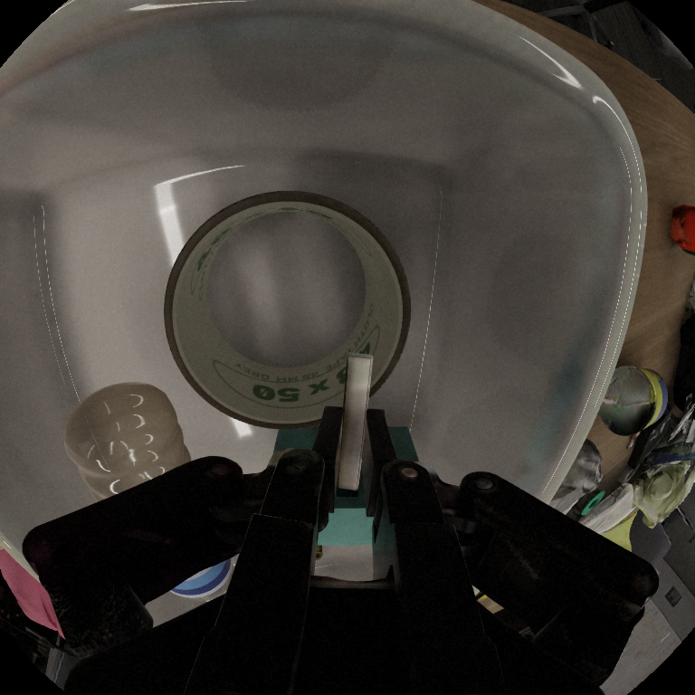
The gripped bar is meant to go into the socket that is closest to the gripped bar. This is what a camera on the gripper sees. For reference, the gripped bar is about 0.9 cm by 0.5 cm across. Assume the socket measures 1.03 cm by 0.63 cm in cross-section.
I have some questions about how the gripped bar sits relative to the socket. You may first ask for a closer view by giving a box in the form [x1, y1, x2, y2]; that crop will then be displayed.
[300, 410, 400, 510]
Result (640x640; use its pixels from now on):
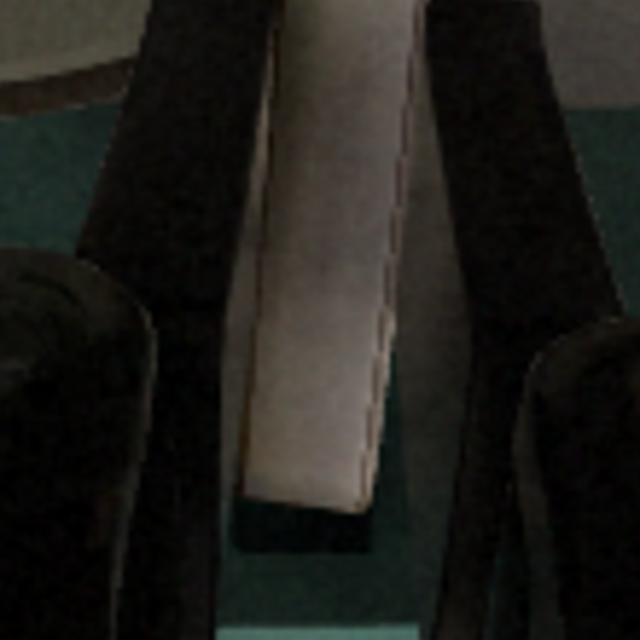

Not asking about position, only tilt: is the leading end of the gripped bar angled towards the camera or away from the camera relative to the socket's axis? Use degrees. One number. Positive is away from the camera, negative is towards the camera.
-8

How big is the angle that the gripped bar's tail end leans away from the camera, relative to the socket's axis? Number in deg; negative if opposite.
8

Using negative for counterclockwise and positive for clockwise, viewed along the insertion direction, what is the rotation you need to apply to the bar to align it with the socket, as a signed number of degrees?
-11°

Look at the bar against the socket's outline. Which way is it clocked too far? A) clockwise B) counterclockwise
A

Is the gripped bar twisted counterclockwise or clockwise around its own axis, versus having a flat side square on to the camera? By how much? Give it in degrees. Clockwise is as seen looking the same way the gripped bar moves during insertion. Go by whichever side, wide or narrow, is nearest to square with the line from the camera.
4° clockwise

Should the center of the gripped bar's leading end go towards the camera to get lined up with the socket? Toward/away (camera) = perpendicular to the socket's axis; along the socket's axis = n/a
No

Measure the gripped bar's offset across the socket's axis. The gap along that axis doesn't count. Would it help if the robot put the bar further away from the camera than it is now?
Yes

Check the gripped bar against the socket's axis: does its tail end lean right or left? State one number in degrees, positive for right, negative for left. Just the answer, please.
1

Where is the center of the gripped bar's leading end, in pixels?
(304, 486)

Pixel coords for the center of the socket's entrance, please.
(304, 519)

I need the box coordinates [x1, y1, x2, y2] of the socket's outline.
[229, 486, 382, 552]

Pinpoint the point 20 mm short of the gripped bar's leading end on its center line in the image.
(328, 249)

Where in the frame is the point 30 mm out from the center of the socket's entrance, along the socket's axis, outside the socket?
(331, 202)

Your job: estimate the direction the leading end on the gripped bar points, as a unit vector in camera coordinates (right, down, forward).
[-0.07, 0.96, 0.26]

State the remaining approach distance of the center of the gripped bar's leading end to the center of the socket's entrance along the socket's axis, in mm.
5.5 mm

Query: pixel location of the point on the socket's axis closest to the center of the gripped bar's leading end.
(309, 469)

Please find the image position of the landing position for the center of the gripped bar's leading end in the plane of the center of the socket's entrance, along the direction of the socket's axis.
(300, 536)
